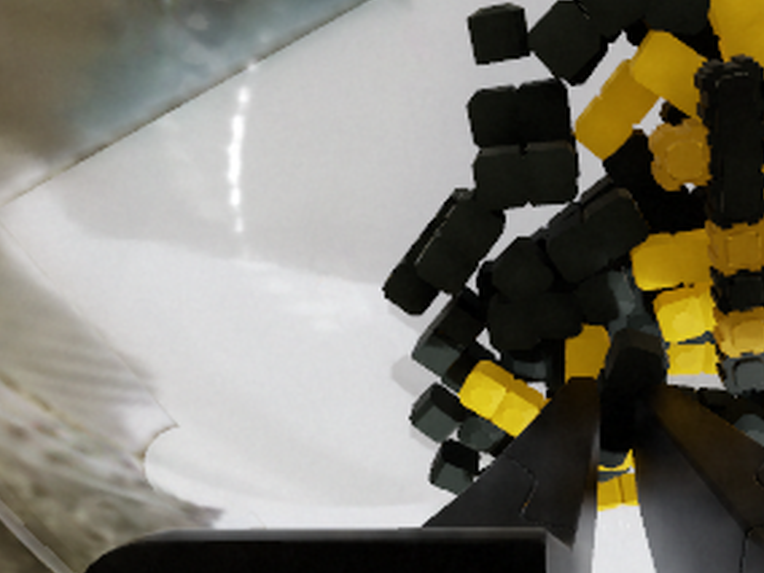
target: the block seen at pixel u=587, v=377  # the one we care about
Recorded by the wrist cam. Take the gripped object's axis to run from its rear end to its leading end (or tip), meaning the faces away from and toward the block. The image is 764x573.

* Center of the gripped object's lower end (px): (617, 389)
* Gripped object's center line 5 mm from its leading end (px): (620, 405)
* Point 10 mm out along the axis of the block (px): (590, 407)
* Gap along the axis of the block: 5.0 mm
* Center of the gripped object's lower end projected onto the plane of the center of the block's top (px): (615, 374)

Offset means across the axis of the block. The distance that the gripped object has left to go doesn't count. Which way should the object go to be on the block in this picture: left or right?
left

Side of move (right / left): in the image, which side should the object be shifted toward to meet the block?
Left

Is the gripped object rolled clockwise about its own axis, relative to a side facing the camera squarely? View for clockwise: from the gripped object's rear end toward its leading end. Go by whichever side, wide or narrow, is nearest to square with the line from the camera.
Yes

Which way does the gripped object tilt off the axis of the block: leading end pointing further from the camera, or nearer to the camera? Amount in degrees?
Nearer, 1.1°

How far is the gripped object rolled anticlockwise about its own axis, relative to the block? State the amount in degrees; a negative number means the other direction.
-17.3
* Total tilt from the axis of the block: 1.2°
